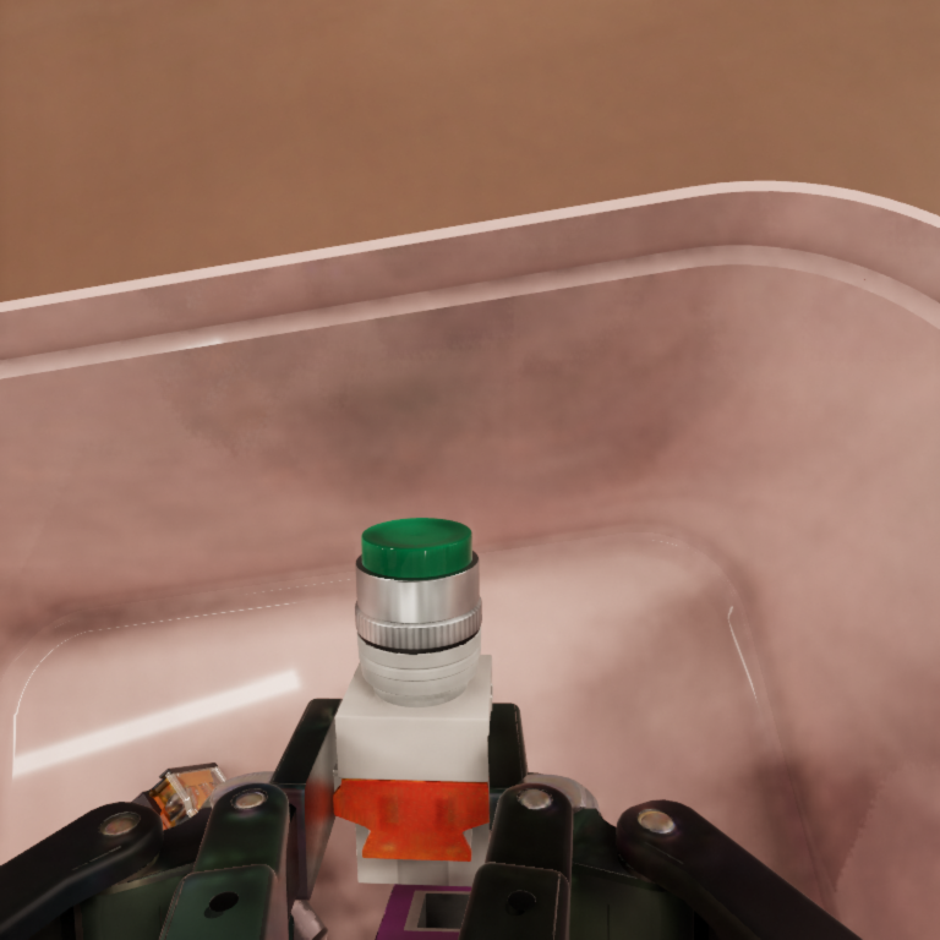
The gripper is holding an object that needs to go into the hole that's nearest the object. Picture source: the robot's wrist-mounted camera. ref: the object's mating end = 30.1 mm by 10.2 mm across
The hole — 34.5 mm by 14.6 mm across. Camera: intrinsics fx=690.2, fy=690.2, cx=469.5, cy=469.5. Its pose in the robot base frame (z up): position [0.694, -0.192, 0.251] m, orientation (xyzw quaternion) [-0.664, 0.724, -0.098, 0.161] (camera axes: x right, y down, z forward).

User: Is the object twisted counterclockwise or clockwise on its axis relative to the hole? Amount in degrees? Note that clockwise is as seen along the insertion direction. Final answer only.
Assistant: Counterclockwise, 1°
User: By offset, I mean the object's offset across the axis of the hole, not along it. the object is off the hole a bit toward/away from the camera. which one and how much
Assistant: toward, 2.4 mm
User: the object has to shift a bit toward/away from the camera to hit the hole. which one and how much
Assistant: away, 2.4 mm
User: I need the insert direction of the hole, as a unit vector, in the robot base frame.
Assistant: [-0.95, 0.08, -0.29]
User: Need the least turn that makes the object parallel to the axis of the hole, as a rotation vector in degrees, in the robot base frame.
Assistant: [1, 16, 2]
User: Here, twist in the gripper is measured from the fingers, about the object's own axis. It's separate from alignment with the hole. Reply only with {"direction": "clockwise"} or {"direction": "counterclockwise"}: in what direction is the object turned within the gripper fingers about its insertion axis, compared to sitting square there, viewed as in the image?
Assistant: {"direction": "clockwise"}
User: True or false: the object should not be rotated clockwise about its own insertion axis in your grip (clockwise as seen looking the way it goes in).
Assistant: True
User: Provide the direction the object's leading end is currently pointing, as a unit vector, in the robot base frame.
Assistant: [-0.84, 0.10, -0.54]
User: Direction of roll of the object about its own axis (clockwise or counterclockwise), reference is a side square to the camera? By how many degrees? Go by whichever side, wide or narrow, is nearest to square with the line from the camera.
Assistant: Clockwise, 8°
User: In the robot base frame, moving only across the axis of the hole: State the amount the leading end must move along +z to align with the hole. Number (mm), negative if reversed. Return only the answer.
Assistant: -4.2
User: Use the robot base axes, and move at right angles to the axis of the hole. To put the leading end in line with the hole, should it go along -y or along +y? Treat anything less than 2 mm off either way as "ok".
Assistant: -y
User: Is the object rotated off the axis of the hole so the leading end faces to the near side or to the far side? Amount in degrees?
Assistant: Far side, 16°
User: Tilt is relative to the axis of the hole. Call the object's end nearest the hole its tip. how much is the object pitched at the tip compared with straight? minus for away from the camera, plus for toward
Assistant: -16°
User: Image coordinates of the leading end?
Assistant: x=426, y=868
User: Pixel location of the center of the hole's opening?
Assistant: x=493, y=911
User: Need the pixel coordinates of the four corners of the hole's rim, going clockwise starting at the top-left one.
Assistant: x=425, y=893, x=564, y=896, x=569, y=931, x=416, y=927
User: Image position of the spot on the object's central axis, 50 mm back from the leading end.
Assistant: x=420, y=672
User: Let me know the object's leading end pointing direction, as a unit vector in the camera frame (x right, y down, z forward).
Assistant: [0.01, 0.98, 0.20]
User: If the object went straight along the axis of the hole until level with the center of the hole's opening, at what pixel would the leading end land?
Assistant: x=426, y=919
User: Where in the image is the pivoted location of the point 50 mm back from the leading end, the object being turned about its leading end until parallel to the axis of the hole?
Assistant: x=423, y=651
